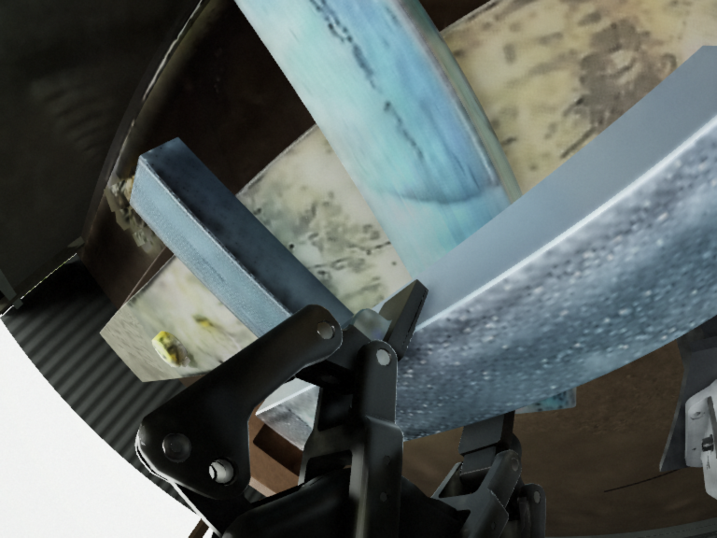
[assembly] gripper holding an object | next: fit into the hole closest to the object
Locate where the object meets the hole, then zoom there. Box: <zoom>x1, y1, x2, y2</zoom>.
<zoom>170, 148, 560, 538</zoom>
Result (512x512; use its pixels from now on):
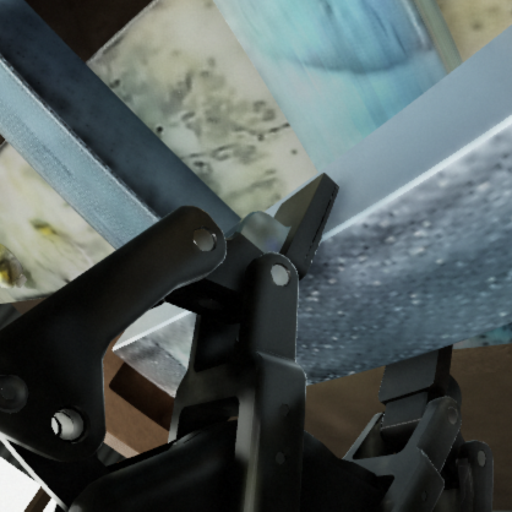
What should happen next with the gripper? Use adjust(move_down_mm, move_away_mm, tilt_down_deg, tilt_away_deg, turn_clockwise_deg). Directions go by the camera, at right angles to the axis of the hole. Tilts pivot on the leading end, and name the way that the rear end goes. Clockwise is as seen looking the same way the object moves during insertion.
adjust(18.9, 5.4, 5, 3, -1)
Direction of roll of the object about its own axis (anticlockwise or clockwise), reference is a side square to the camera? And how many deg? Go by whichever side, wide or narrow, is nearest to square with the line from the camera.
Anticlockwise, 32°
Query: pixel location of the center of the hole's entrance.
(164, 379)
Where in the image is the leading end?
(172, 346)
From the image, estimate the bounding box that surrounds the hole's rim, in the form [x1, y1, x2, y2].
[107, 320, 214, 437]
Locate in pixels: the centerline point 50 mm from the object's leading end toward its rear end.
(219, 326)
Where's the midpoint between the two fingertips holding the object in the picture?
(376, 248)
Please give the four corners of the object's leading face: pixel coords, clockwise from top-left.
(158, 284), (227, 340), (188, 409), (110, 350)
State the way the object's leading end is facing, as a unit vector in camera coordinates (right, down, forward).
[-0.56, 0.50, 0.66]
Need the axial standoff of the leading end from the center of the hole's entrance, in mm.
25.5 mm
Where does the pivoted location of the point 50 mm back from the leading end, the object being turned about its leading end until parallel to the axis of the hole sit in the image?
(226, 335)
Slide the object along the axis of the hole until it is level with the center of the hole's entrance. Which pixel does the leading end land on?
(151, 350)
